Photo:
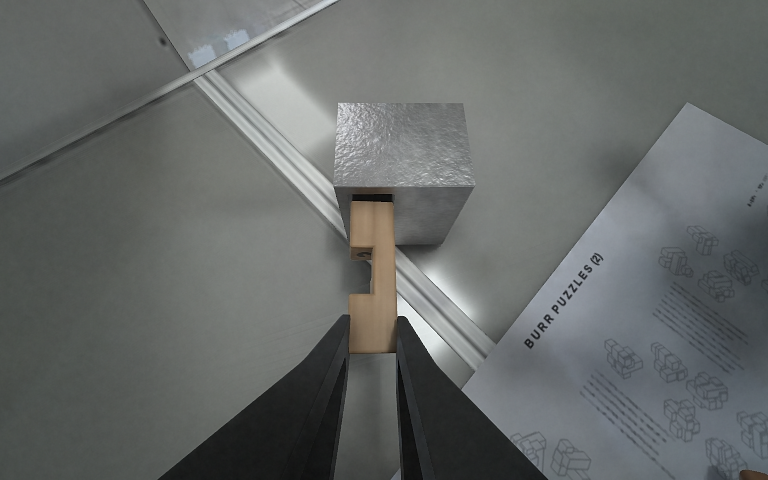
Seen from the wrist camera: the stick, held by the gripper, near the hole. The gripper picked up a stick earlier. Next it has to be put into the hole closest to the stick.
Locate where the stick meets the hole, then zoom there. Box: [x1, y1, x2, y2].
[260, 130, 490, 360]
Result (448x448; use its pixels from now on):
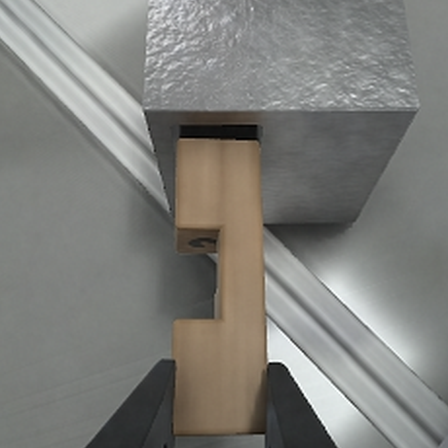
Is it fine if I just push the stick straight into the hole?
No. Roll the stick 6° anticlockwise, as seen from its tail end. Then slide it straight in.
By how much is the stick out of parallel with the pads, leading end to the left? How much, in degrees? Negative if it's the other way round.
3
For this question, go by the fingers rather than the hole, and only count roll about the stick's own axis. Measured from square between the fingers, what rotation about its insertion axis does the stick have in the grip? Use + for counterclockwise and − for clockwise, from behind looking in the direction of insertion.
-6°
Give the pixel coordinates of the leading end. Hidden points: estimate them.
(216,156)
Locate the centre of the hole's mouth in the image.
(217,147)
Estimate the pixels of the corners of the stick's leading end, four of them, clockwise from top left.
(177,135), (260,138), (250,174), (176,172)
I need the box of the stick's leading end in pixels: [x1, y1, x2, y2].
[176, 135, 260, 174]
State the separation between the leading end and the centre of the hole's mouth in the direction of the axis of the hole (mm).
2.2
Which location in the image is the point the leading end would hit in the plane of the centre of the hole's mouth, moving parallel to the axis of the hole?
(216,148)
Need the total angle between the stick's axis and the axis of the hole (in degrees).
1
